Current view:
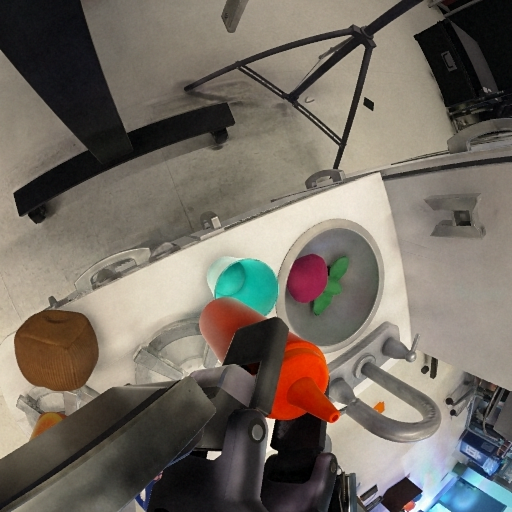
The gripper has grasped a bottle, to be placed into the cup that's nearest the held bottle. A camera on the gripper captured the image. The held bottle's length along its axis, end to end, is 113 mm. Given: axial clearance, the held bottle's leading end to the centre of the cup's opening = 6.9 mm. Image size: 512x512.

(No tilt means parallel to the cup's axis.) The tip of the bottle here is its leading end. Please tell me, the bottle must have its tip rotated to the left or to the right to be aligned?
To the right.
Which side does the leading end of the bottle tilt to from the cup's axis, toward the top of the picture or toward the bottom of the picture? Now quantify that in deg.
Down, 3 degrees
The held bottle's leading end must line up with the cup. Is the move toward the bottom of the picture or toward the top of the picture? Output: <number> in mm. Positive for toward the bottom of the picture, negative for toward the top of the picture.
-17
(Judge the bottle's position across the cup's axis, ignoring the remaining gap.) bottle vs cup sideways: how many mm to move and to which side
19 mm, right
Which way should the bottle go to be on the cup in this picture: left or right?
right
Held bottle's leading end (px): (224, 321)
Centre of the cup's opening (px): (248, 292)
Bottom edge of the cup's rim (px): (248, 323)
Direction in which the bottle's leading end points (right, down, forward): [-0.40, -0.04, 0.91]
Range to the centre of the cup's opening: 17.8 cm
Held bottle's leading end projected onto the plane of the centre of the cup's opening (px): (222, 318)
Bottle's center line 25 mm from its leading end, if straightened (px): (234, 336)
